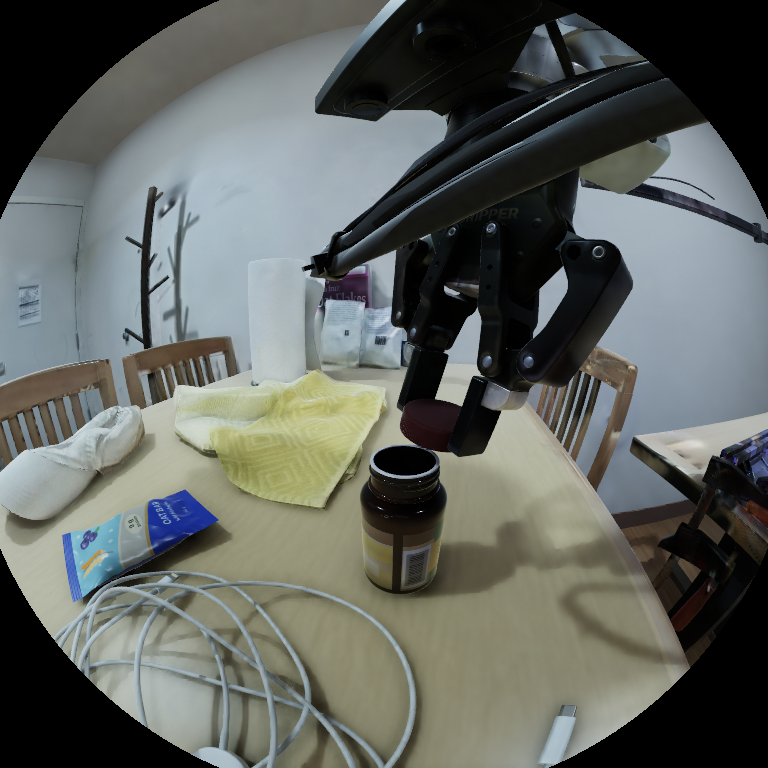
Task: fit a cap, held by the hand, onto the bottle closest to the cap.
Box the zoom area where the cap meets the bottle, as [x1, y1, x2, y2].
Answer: [340, 360, 540, 560]
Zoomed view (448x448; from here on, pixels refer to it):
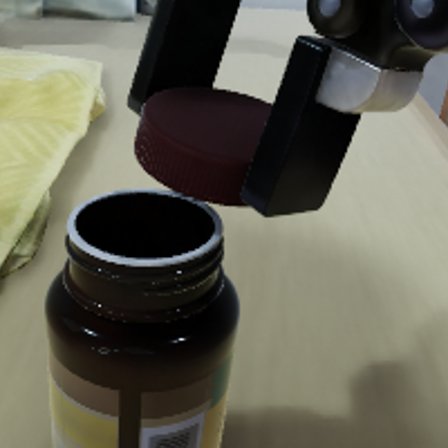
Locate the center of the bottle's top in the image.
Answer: (145, 221)
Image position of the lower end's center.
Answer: (218, 160)
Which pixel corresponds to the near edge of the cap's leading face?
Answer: (219, 205)
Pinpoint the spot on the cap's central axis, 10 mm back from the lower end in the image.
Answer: (227, 123)
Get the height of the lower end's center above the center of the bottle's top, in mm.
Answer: 9.5
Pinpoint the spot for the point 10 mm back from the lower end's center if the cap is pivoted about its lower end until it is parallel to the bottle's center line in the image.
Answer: (221, 121)
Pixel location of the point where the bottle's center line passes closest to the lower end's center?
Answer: (146, 183)
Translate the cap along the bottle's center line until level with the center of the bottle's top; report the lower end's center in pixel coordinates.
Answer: (216, 196)
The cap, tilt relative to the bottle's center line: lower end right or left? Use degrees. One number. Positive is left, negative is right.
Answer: +8.5
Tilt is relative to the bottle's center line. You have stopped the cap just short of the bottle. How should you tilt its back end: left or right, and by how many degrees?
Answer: Left, 8.5°
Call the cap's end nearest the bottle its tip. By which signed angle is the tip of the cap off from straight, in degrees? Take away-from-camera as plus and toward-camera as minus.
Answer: +4.4°
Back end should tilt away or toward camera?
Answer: away
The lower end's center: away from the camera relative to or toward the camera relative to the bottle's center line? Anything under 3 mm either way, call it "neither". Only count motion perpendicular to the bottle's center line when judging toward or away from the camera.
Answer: away
